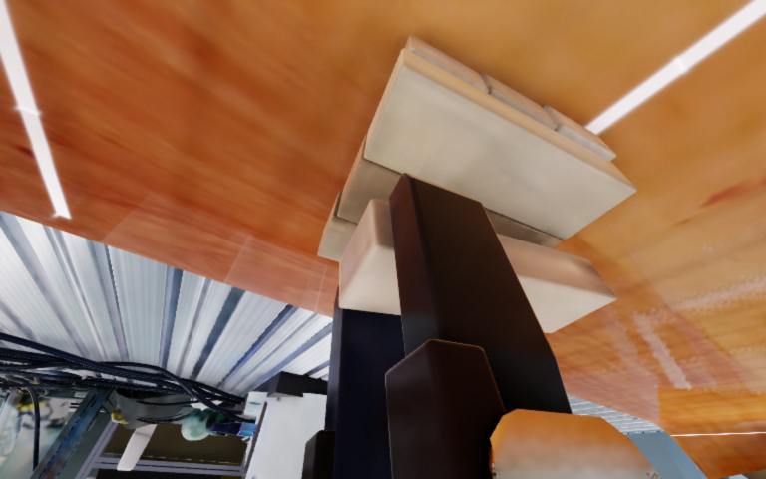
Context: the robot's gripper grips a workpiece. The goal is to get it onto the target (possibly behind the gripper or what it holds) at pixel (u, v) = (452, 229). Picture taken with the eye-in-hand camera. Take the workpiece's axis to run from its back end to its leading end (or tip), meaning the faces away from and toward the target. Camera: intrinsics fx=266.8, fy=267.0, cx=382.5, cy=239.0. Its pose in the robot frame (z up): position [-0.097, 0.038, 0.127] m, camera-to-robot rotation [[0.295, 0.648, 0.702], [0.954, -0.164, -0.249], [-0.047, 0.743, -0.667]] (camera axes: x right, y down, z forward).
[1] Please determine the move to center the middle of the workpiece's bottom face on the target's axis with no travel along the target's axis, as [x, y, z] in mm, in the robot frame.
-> [0.5, -4.1, 0.0]

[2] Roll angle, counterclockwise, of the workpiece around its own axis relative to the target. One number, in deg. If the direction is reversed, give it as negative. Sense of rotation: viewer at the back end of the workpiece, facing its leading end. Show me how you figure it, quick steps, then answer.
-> Across its leading end, its midline runs from (449, 281) to (499, 233)
Matched to the target, that would run from (449, 281) to (499, 233)
So it's rolled about 0°
Answer: 0

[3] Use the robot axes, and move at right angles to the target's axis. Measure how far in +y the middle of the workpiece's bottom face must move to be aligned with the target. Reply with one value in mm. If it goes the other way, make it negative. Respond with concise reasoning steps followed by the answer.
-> Move right ≈ -4.1 mm, along [-0.04, 1.00, 0.00]
Move away from the camera ≈ 0.4 mm, along [1.00, 0.04, 0.00]
y: -4.1 × 1.0 + 0.4 × 0.04 = -4.1 mm
Answer: -4.1

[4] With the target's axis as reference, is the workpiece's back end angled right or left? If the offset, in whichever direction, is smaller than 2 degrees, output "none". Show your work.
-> Leading end at (472, 259)
10 mm back along its center line: (483, 288)
If it were straight, that would be at (478, 288)
The difference has a component of 5.3 px right
At about 3.84 px/mm, that's 5.3 / 3.84 = 1.4 mm
Its back end leans asin(1.4 / 10) = 8° that way, so its leading end points left
Answer: Right

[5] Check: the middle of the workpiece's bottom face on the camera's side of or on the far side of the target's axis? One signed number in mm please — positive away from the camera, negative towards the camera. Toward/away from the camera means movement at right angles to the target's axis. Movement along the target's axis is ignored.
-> -0.4

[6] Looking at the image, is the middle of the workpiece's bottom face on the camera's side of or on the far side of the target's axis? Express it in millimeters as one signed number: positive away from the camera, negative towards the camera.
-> -0.4

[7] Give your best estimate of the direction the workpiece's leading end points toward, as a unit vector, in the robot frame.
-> [-0.03, -0.14, -0.99]
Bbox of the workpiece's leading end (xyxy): [338, 196, 588, 296]
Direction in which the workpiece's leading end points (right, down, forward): [-0.10, -0.73, 0.67]
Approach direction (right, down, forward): [0.05, -0.74, 0.67]
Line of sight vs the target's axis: 47 degrees
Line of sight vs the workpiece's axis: 56 degrees
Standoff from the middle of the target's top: 14.1 mm
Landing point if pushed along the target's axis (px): (464, 226)
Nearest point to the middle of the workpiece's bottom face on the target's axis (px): (458, 262)
